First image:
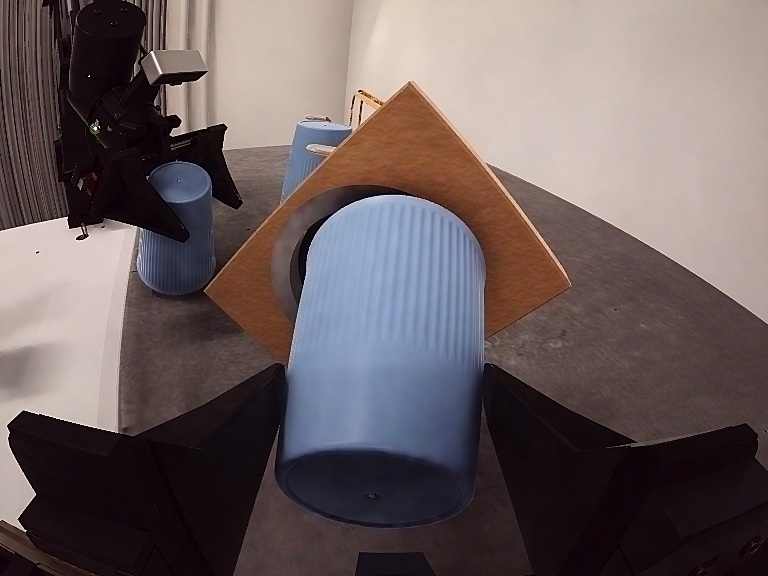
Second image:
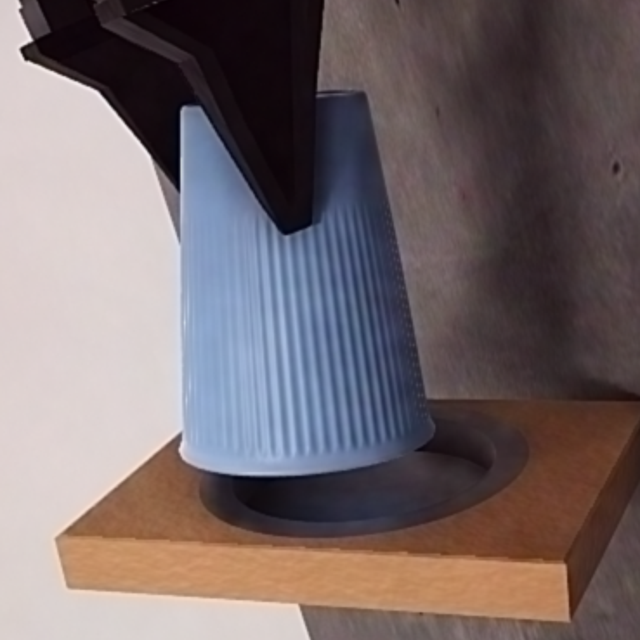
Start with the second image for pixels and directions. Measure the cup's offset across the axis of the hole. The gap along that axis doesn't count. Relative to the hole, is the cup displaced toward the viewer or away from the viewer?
Away from the viewer
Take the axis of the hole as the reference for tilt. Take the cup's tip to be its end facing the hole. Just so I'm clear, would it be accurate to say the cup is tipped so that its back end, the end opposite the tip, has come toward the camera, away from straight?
No
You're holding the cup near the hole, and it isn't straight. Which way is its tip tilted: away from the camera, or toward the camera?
toward
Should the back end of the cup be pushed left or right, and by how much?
Left, 3.2°
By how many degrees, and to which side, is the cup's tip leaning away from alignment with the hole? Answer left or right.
3.2 degrees, left
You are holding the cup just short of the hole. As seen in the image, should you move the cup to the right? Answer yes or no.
Yes
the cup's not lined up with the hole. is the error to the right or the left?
to the left
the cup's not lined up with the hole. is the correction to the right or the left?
to the right
